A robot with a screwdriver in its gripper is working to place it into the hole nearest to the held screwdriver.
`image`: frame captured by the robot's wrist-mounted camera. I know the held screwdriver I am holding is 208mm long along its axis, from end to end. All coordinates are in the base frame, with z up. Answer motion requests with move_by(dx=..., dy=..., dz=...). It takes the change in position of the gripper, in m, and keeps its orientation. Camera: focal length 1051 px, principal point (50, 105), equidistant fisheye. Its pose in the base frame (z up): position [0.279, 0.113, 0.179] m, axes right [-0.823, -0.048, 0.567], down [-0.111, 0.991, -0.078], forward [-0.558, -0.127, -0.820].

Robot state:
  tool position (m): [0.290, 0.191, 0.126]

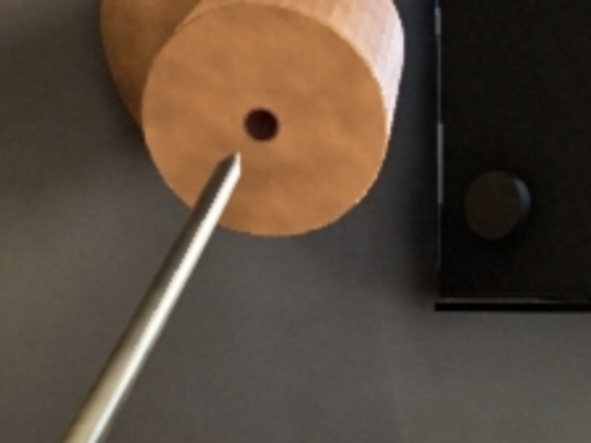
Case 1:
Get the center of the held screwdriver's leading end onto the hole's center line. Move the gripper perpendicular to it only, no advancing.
move_by(dx=-0.001, dy=0.000, dz=0.001)
